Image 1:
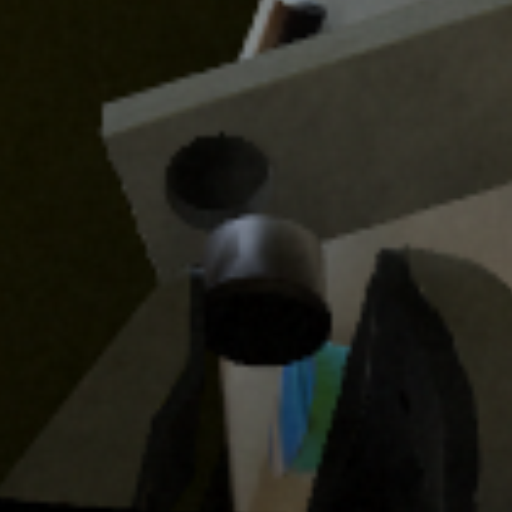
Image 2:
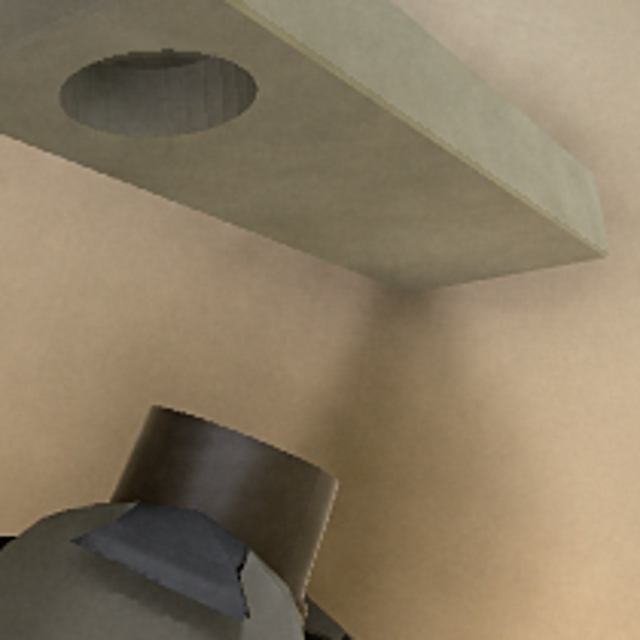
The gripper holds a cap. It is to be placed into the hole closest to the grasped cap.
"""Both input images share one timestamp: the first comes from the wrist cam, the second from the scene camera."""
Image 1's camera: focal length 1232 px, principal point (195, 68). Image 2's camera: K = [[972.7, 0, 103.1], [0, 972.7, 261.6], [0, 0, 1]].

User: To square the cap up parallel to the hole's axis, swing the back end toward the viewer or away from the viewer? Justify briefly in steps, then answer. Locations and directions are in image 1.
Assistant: Leading end at (263, 254)
10 mm back along its center line: (261, 323)
If it were straight, that would be at (272, 299)
The difference has a component of 25.9 px away from the viewer
At about 7.32 px/mm, that's 25.9 / 7.32 = 3.5 mm
Its back end leans asin(3.5 / 10) = 20° that way, so its leading end points toward the viewer
=> Toward
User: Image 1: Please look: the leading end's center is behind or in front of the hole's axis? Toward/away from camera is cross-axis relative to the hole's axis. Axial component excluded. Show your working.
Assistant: Image 1: leading end at (263, 254), hole at (219, 184)
Image 2: leading end at (242, 444), hole at (157, 97)
Let g be the gap along the axis, d the offset away from image 1's camera, and s the offset to the right in image 1
s ≈ 4.1 mm
In image 1 it looks 9.3 mm out along the axis: 0.47 g + 0.88 d - 0.02 s = 9.3
In image 2 it looks 25.6 mm out along the axis: 0.9 g + 0.21 d + 0.37 s = 25.6
Solving: g = 27.7 mm, d = -4.1 mm
=> In front
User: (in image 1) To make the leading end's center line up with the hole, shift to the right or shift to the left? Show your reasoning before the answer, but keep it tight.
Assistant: Leading end at (263, 254), hole at (219, 184)
Gap along the axis ≈ 27.6 mm
Pushed straight in, it lands at (243, 154)
Its miss has a component of 28.8 px to the right
Scale that way ≈ 6.96 px/mm
Offset = 28.8 / 6.96 = 4.1 mm
=> Left
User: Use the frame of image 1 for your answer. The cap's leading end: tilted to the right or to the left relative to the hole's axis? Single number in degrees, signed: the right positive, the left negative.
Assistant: 10
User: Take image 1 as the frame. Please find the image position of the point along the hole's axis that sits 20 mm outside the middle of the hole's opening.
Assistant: (230, 255)
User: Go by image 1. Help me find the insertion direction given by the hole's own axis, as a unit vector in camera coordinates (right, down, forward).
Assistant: [-0.05, -0.38, 0.92]
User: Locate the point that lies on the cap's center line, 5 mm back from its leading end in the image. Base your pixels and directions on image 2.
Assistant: (218, 509)
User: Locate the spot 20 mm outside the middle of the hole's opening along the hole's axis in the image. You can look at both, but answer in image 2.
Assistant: (165, 342)
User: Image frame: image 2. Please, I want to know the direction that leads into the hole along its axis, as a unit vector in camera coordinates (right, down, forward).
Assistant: [-0.01, -0.96, 0.27]
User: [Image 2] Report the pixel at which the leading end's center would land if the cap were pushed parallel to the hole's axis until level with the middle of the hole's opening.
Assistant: (224, 103)
